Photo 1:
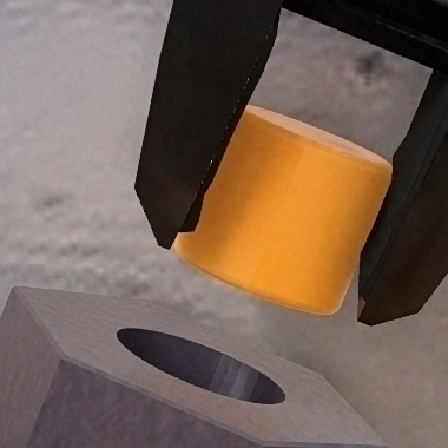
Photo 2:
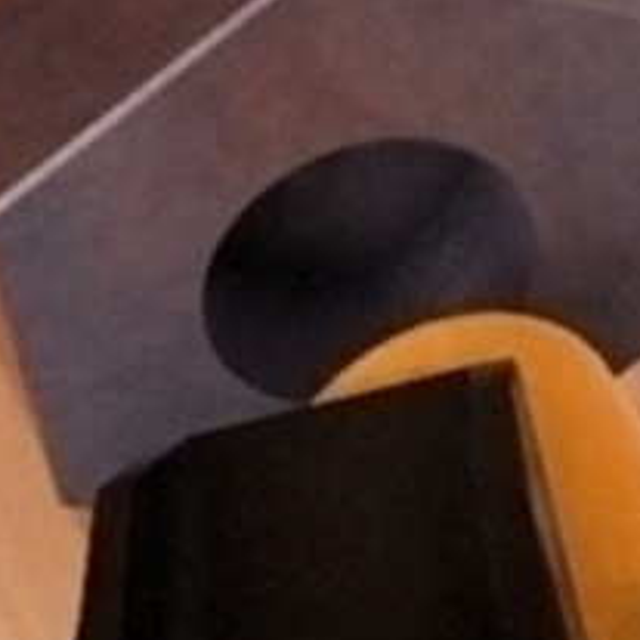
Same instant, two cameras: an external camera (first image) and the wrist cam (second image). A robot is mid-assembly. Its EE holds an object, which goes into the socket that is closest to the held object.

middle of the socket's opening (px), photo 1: (201, 365)

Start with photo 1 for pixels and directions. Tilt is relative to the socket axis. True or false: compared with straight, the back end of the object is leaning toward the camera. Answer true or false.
false

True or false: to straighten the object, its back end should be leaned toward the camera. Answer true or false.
true
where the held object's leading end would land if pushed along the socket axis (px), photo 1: (218, 371)
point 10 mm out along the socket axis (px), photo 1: (225, 306)
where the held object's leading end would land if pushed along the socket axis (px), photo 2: (386, 299)
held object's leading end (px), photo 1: (254, 282)
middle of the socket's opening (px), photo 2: (375, 276)

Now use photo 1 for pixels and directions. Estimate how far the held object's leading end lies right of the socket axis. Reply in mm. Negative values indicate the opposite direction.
2.8

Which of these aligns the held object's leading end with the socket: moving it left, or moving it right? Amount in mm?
2.8 mm left
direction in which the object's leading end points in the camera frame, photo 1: [-0.37, 0.92, 0.08]
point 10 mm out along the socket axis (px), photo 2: (413, 369)
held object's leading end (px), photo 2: (446, 443)

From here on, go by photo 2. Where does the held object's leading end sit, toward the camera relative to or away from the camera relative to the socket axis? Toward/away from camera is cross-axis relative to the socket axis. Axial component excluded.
away
